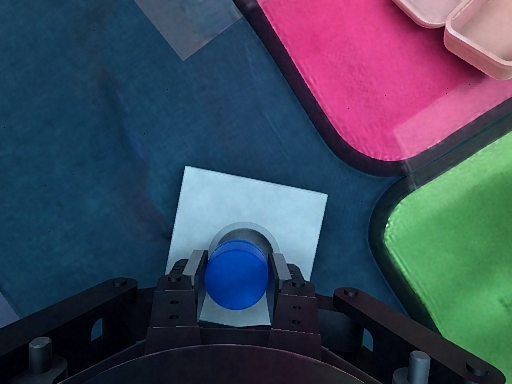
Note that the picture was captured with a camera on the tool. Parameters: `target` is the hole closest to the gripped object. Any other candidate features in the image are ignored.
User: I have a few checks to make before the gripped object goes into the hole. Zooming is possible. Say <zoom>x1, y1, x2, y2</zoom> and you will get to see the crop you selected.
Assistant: <zoom>170, 170, 310, 310</zoom>
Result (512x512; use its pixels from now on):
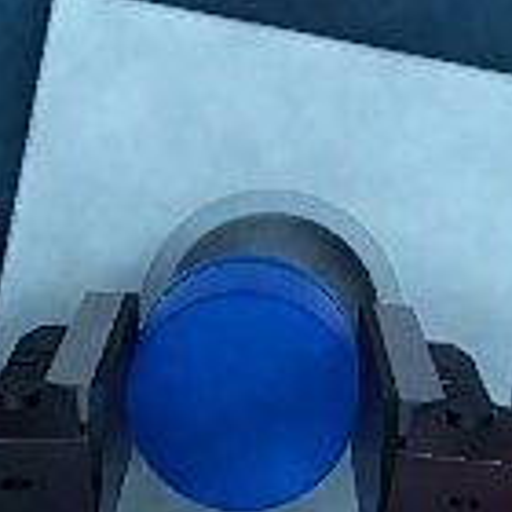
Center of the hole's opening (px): [270, 321]
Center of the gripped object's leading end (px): [246, 359]
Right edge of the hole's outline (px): [380, 320]
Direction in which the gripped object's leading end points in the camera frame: [-0.03, -0.15, 0.99]
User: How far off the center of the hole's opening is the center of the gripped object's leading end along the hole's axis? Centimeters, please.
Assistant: Can't tell exactly when looking along the axis: about 1.2 to 3.4 cm. A look from the side would help.
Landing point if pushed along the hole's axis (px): [250, 322]
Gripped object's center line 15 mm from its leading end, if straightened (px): [243, 391]
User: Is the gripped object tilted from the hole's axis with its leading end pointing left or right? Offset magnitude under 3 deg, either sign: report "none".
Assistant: none
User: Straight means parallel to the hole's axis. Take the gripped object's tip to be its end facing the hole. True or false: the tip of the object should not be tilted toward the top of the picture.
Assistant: True
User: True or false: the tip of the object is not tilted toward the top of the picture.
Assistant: False
